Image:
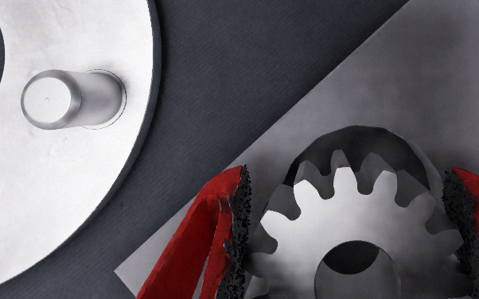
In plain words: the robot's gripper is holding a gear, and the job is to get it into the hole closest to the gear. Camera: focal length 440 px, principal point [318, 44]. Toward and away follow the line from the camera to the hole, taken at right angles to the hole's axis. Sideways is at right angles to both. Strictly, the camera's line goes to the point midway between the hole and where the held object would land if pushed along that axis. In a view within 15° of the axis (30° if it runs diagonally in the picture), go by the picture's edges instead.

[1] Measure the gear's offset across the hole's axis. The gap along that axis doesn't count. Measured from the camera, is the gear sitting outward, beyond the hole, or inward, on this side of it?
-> Outward
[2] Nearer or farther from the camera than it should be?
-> farther
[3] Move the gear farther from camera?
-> No
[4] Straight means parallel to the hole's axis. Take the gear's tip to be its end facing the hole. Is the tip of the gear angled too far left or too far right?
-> Too far right
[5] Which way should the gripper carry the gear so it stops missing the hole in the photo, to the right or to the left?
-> It should carry it to the right.
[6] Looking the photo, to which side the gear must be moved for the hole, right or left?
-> Right
